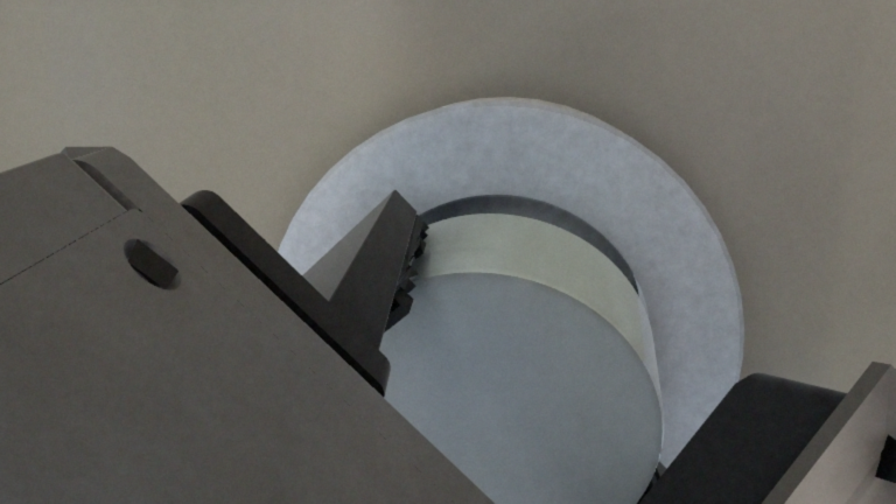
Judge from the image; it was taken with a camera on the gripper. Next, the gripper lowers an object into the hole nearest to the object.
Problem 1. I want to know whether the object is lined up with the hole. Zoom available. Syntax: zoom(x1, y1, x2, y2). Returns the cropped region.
zoom(220, 24, 700, 504)
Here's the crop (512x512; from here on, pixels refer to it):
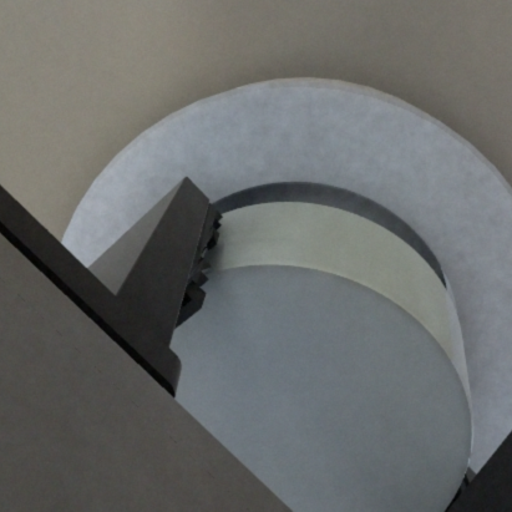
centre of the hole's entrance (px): (295, 341)
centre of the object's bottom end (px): (293, 354)
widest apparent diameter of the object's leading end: 331 px
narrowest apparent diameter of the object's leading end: 281 px
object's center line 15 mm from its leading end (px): (286, 395)
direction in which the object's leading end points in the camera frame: [0.15, -0.40, 0.90]
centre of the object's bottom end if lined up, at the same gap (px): (293, 354)
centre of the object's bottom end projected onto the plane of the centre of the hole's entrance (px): (295, 341)

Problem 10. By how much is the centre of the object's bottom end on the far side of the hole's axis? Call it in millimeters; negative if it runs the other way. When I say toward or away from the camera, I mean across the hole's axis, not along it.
0.1

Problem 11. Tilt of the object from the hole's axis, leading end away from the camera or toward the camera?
toward

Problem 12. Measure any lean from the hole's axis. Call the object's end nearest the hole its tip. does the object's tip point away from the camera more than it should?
no

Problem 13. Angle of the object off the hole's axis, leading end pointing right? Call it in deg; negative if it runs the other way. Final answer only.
1

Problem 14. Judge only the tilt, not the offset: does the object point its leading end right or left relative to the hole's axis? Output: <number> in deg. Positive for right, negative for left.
1
